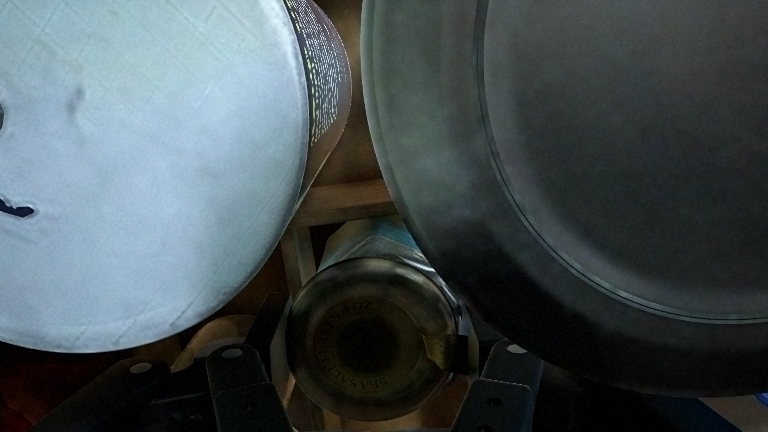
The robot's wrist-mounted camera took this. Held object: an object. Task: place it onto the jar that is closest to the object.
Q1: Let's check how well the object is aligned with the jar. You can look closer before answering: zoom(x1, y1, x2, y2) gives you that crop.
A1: zoom(190, 62, 560, 432)
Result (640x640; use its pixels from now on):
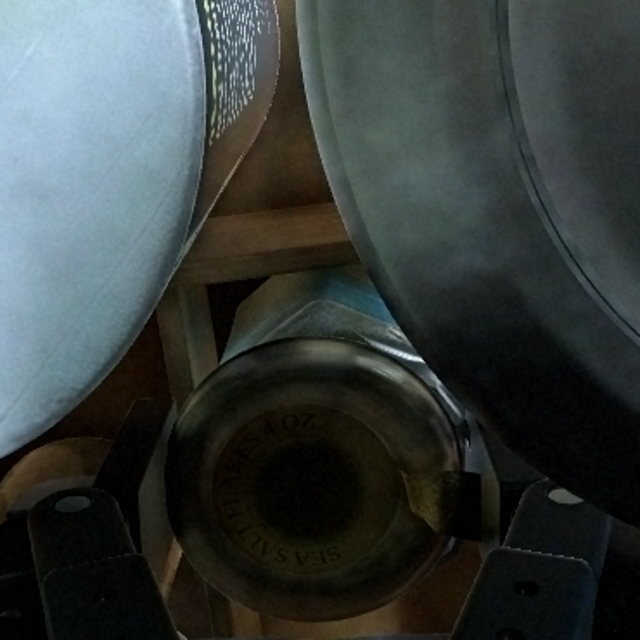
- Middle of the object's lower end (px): (313, 475)
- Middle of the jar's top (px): (356, 485)
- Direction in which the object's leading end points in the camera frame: [-0.01, -0.25, 0.97]
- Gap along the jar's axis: 3.0 mm
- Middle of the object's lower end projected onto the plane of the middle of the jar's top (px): (314, 467)

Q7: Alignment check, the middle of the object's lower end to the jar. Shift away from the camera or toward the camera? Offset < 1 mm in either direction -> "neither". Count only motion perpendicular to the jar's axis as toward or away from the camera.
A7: Away

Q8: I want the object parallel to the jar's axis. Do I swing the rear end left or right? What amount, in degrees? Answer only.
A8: 0 degrees

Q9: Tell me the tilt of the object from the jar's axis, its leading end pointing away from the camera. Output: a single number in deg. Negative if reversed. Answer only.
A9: 0
